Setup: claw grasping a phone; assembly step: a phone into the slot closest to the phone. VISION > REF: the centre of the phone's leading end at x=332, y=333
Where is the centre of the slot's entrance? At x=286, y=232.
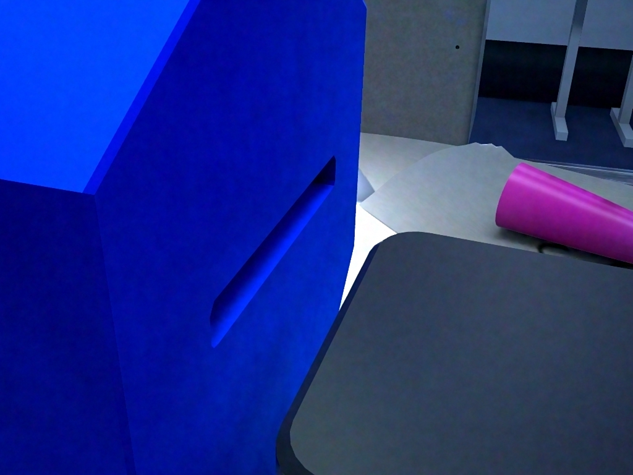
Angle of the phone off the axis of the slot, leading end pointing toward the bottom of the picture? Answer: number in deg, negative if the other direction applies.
-1
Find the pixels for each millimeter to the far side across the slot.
1.4
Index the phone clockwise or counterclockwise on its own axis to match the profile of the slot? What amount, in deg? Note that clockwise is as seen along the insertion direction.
Clockwise, 1 degree
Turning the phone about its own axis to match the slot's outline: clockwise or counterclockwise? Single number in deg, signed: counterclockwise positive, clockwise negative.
-1
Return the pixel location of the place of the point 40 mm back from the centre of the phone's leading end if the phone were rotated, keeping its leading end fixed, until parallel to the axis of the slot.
x=564, y=382
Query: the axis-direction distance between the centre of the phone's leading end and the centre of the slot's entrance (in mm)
18.7 mm
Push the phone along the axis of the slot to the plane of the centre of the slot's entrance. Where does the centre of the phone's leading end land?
x=237, y=314
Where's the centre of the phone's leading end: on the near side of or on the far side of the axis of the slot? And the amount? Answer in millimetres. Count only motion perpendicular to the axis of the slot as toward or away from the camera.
Near side, 20.4 mm
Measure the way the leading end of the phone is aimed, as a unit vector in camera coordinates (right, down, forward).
[-0.95, -0.18, 0.25]
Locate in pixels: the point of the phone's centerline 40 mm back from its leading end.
x=563, y=386
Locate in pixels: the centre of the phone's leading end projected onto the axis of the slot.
x=369, y=246
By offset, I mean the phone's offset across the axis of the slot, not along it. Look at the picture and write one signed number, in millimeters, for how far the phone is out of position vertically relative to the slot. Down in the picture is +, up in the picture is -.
+18.0 mm
